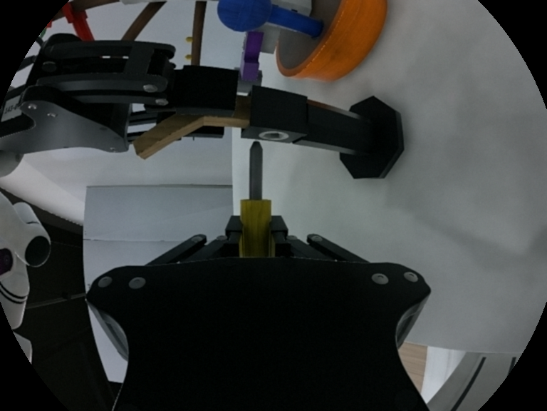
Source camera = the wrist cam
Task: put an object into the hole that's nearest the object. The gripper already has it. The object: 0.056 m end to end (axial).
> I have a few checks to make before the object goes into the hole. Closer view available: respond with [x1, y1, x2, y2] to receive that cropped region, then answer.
[200, 120, 300, 220]
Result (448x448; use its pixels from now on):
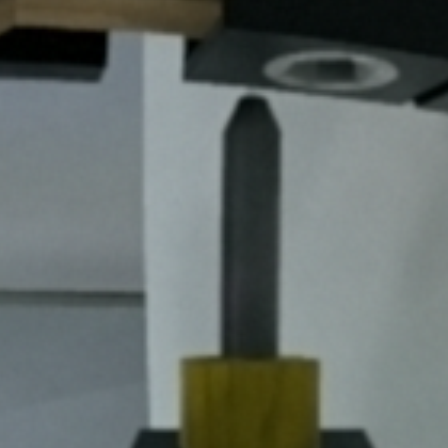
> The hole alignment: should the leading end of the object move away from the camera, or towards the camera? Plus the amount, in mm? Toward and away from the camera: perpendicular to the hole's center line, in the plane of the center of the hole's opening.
towards, 3.0 mm
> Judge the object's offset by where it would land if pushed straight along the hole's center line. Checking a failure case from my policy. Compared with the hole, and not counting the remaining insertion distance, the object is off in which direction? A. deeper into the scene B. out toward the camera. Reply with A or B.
A
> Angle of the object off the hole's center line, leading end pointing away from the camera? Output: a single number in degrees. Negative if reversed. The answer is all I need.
-1
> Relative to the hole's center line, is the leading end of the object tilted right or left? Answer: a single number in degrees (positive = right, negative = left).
-1
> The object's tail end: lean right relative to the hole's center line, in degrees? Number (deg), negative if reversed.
1
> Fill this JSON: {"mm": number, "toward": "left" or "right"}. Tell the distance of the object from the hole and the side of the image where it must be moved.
{"mm": 8.2, "toward": "right"}
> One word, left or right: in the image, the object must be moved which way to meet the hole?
right
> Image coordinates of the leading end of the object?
(252, 96)
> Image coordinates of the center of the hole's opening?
(330, 72)
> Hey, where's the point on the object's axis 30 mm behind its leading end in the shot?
(249, 375)
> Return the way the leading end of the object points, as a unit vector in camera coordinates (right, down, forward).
[0.01, -1.00, -0.08]
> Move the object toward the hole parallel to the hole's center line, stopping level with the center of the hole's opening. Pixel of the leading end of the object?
(253, 77)
